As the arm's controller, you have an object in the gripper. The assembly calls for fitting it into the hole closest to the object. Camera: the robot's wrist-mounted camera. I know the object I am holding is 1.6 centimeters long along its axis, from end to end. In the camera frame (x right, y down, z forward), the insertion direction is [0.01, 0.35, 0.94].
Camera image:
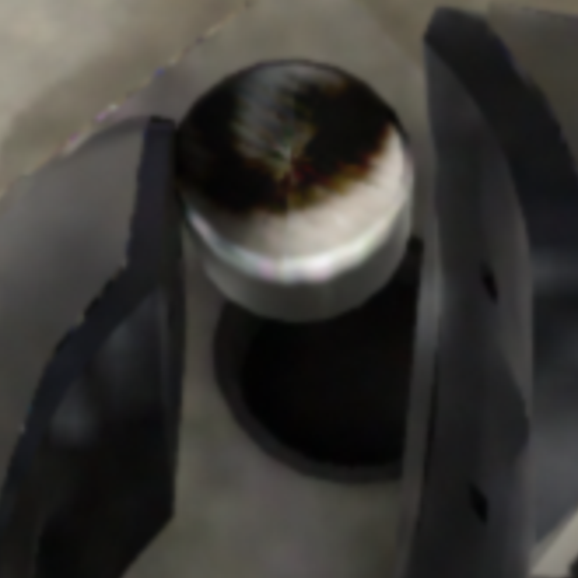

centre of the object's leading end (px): [300, 224]
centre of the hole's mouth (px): [356, 350]
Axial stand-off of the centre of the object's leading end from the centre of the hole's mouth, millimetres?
Can't tell exactly when looking along the axis: probably 9 to 25 mm. A look from the side would settle it.
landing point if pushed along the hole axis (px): [312, 290]
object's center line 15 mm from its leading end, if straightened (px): [286, 148]
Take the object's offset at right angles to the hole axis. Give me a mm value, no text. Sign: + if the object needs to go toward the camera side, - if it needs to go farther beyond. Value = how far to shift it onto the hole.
5
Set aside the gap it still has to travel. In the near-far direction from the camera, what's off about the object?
It's too far from the camera.
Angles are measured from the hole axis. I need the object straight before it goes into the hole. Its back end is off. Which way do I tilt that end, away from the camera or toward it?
Away from the camera.
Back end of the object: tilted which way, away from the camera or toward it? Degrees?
Toward the camera, 4°
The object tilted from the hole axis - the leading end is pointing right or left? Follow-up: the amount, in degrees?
left, 1°
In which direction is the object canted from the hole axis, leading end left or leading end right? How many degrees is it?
left, 1°
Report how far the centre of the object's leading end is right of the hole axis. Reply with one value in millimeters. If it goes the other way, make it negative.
-3
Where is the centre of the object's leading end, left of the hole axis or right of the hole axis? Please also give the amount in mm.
left, 3 mm
